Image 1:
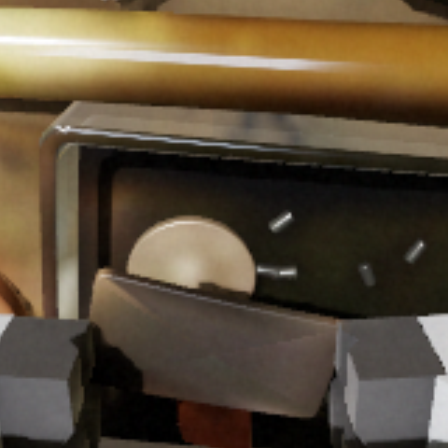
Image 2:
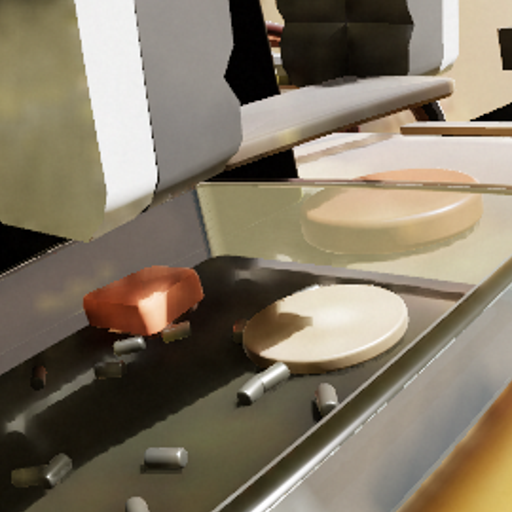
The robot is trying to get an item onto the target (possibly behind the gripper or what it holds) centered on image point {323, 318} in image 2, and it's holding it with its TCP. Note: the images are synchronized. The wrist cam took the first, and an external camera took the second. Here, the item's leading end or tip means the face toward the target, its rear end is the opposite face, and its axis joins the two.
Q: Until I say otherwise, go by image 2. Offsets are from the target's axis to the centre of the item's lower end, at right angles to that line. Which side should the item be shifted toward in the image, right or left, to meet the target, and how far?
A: Left, 2.1 mm
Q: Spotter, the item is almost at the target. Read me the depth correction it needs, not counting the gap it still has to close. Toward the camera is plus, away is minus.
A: -6.5 mm
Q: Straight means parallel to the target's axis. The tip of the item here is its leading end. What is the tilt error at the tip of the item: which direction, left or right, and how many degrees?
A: Left, 2.3°
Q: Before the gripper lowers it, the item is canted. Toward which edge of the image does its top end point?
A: Right
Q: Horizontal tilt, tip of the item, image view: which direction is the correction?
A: Right
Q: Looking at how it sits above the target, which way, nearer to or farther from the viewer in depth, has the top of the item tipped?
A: Toward the viewer
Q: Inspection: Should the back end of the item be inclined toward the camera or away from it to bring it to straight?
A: The back end should be inclined 2.5° away from the camera.
